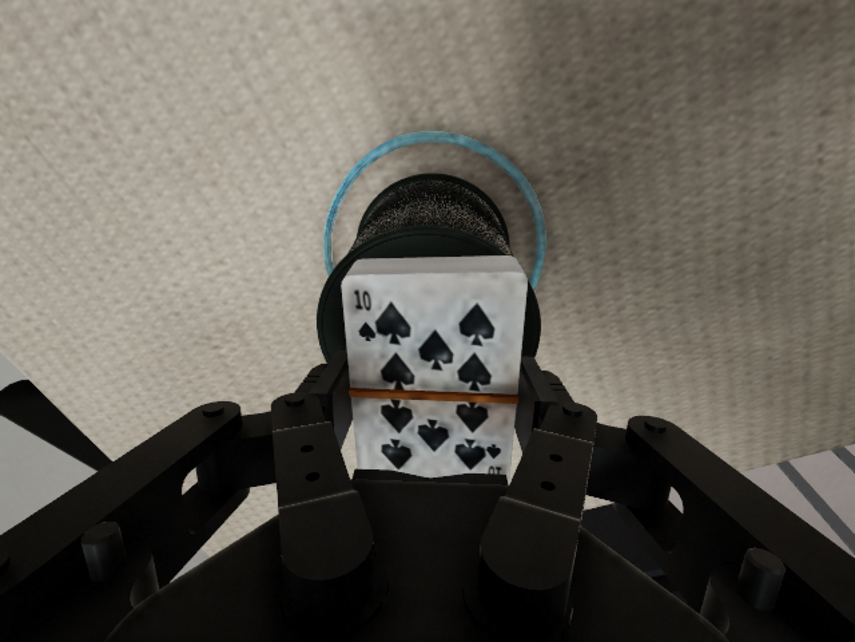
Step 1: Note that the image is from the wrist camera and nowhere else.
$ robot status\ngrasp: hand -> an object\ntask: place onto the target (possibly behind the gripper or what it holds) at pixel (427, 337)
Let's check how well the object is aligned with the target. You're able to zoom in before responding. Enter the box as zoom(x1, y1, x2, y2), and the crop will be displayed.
zoom(300, 10, 740, 450)
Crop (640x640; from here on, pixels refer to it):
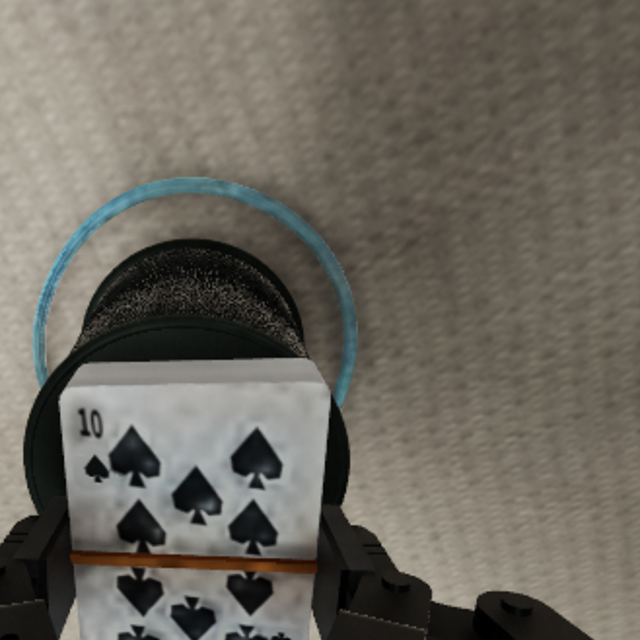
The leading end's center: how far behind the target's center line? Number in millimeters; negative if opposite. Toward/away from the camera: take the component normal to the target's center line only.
7.5
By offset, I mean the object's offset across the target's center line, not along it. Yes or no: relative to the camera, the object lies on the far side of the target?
Yes
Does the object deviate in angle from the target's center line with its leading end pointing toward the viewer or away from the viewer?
away
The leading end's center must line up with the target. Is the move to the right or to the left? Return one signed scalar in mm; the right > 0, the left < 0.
-3.6
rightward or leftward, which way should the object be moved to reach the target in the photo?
leftward
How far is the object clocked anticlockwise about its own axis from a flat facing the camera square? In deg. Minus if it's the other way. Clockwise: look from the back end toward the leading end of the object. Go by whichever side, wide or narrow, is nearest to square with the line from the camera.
3
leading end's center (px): (196, 521)
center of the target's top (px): (184, 476)
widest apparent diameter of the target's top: 329 px
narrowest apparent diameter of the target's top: 284 px
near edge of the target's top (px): (194, 315)
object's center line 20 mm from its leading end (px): (194, 566)
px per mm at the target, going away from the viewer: 3.3
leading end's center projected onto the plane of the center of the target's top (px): (197, 501)
